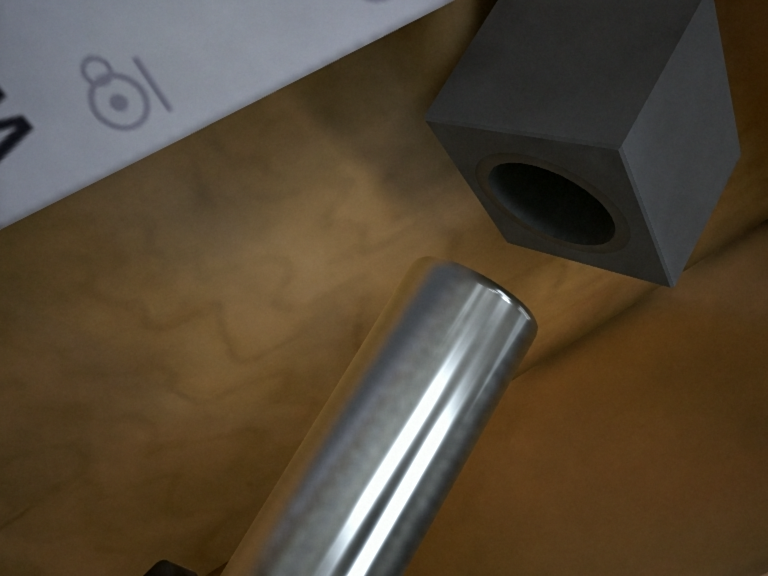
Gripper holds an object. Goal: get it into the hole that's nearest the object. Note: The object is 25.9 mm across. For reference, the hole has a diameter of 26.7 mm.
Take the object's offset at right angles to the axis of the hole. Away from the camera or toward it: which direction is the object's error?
Toward the camera.
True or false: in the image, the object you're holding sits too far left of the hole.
True
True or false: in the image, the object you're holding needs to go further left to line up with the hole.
False
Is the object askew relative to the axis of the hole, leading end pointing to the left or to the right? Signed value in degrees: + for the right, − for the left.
1
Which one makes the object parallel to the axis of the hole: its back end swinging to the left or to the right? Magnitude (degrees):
1° right
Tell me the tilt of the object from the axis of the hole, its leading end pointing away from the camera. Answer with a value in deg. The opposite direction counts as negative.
-1
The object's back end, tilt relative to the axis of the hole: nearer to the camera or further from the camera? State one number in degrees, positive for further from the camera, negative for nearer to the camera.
1
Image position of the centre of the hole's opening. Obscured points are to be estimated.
(549, 206)
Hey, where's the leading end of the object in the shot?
(477, 291)
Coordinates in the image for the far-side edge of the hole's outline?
(535, 228)
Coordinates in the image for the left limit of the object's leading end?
(417, 257)
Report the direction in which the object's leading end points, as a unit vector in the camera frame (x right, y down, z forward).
[0.52, -0.83, 0.20]
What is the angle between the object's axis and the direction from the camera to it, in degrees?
75
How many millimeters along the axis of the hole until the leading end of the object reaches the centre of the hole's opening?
23.3 mm
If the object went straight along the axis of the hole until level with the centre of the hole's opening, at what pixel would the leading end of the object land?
(536, 189)
